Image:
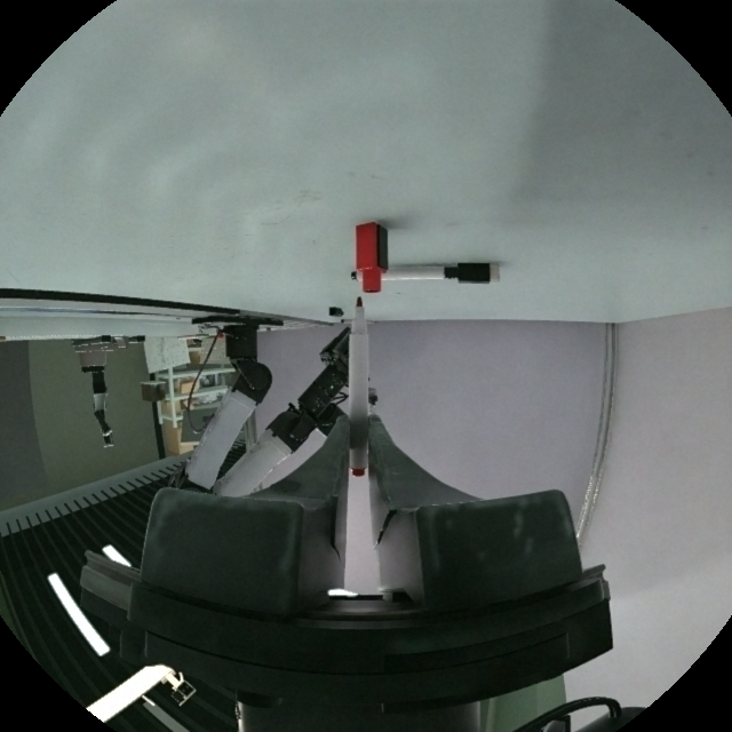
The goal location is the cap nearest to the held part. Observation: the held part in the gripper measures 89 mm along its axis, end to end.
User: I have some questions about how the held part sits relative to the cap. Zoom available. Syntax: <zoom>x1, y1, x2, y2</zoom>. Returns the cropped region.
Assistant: <zoom>300, 260, 420, 380</zoom>
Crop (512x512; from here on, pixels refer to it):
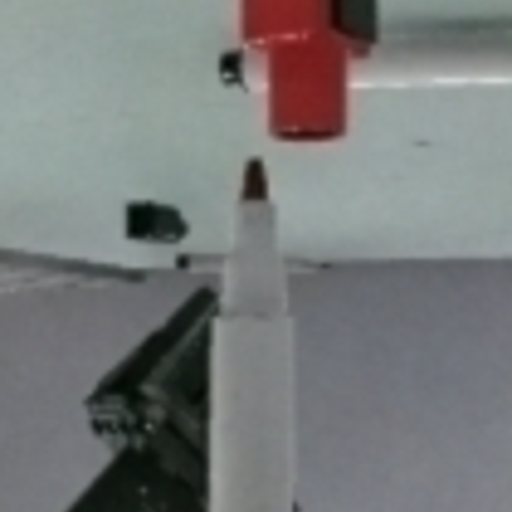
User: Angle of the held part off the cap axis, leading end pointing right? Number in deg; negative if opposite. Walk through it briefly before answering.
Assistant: Leading end at [255, 157]
30 mm back along its center line: [253, 423]
If it were straight, that would be at [256, 423]
The difference has a component of 3.7 px left
At about 8.92 px/mm, that's 3.7 / 8.92 = 0.4 mm
Its tail end leans asin(0.4 / 30) = 1° that way, so its leading end points right
Answer: 1
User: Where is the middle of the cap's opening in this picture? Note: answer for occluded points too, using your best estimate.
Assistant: [307, 135]
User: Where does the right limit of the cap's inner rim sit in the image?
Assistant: [340, 135]
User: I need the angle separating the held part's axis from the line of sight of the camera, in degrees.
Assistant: 81°
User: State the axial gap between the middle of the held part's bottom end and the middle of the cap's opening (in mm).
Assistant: 2.5 mm
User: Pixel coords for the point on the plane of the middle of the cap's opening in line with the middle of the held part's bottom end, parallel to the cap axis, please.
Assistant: [255, 136]
